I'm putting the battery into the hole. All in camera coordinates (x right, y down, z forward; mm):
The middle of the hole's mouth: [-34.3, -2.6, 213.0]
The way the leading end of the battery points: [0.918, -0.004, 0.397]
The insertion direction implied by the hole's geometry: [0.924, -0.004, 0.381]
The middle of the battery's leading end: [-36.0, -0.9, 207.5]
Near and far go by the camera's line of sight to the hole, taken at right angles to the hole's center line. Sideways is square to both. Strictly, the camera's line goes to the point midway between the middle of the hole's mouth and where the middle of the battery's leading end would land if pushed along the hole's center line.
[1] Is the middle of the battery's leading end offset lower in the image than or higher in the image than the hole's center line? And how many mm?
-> Lower, 1.6 mm

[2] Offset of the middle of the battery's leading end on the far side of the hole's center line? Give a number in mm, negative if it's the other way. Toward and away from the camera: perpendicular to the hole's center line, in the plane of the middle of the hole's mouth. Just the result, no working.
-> -4.4

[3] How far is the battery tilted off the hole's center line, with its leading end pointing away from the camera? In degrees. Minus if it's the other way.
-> 1.0
